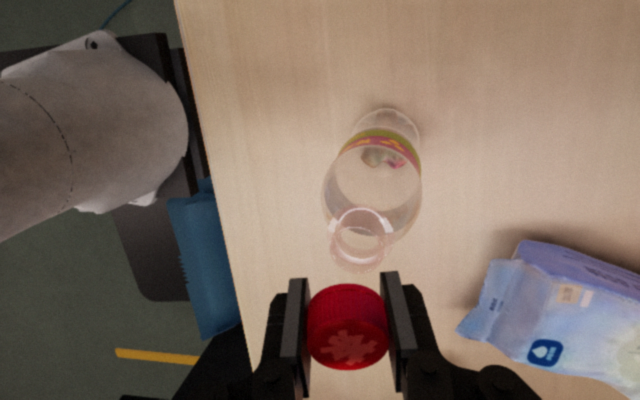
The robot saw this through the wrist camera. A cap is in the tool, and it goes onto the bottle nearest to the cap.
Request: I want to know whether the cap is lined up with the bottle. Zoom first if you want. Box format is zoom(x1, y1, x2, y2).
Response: zoom(250, 200, 450, 400)
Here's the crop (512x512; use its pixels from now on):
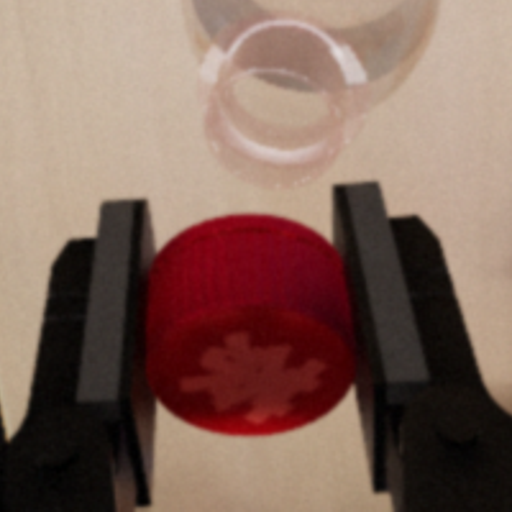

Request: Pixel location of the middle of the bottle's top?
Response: (272, 129)

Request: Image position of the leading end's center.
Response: (246, 283)

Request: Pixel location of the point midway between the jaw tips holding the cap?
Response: (245, 264)

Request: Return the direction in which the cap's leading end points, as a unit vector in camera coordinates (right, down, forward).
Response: [0.00, -0.55, 0.83]

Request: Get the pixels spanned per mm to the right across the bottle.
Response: 5.7

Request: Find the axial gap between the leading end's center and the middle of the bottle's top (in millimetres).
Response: 35.0 mm

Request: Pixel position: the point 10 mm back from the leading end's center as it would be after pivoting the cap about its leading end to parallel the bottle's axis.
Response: (236, 326)

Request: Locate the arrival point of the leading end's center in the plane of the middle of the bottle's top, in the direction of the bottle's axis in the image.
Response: (274, 165)

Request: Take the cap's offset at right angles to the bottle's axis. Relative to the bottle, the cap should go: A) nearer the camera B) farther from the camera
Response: A

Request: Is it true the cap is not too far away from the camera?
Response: No

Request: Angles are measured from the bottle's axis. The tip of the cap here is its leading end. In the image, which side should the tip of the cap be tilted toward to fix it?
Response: Right

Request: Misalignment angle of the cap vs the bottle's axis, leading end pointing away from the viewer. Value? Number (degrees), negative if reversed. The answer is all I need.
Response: -10.7

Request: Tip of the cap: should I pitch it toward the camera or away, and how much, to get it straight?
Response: Away, 10.7°
